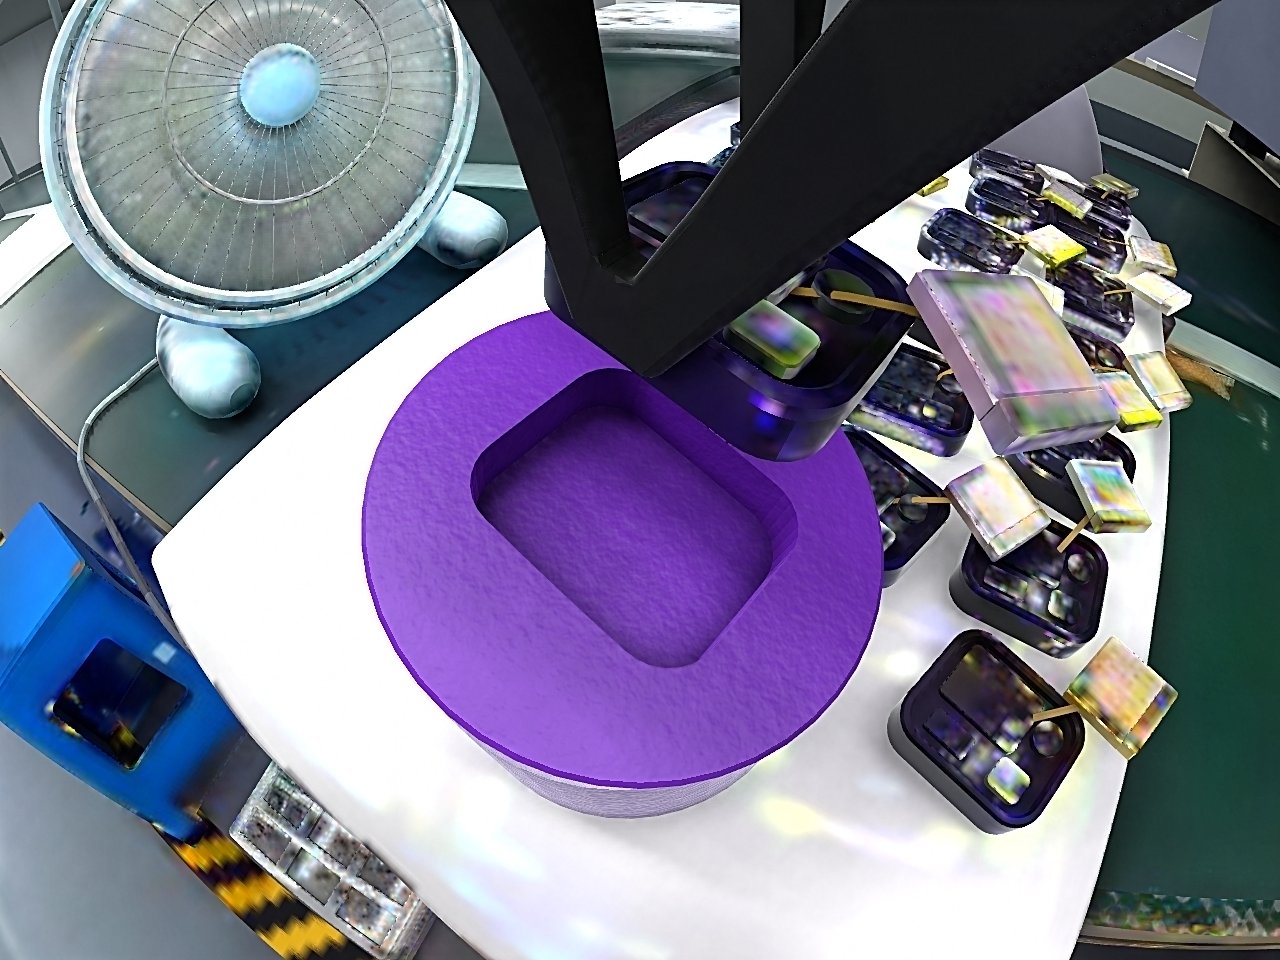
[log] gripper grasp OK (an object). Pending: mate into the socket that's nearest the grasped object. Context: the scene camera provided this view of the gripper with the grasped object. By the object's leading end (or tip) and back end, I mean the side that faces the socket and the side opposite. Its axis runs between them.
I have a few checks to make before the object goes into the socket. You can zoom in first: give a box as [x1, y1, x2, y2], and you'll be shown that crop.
[330, 190, 1030, 890]
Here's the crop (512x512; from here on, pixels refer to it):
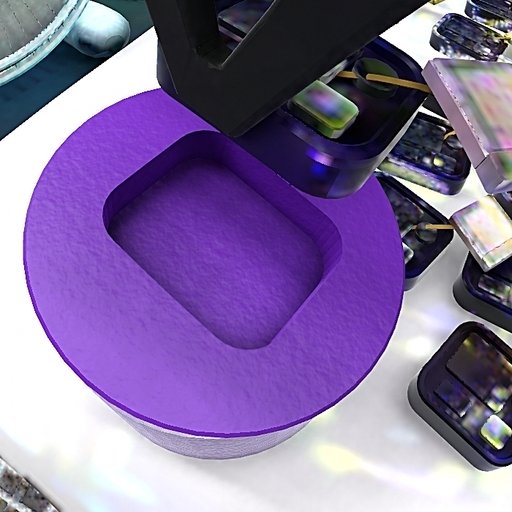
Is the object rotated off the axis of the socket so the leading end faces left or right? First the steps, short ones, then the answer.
Leading end at (287,93)
10 mm back along its center line: (298,57)
If it were straight, that would be at (301,58)
The difference has a component of 2.7 px left
At about 5.12 px/mm, that's 2.7 / 5.12 = 0.5 mm
Its back end leans asin(0.5 / 10) = 3° that way, so its leading end points right
Answer: right
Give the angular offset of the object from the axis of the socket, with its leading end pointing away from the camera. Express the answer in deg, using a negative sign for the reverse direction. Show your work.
If it were straight, the object would be seen about 48° from end-on
It's seen about 50° from end-on
Its back end leans 50 - 48 = 2° away from the camera, so its leading end points towards the camera
Answer: -2
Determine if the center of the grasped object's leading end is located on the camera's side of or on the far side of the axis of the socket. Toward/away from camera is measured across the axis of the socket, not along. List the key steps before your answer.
Leading end at (287,93), socket at (226,227)
Gap along the axis ≈ 28.1 mm
Pushed straight in, it lands at (257,168)
Its miss has a component of 66.4 px away from the camera
Scale that way ≈ 3.36 px/mm
Offset = 66.4 / 3.36 = 19.8 mm
Answer: far side
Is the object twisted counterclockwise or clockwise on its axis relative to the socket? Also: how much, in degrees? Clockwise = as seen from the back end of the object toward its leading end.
0 degrees
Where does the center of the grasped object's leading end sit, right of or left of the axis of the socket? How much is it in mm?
right, 1.6 mm
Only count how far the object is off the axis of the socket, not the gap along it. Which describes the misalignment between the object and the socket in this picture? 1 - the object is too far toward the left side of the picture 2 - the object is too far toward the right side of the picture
2
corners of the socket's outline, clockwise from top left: (84,211), (207,118), (356,240), (251,368)
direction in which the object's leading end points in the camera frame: [-0.14, 0.53, 0.84]
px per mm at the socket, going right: 4.2
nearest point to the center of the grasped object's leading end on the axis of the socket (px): (253,157)
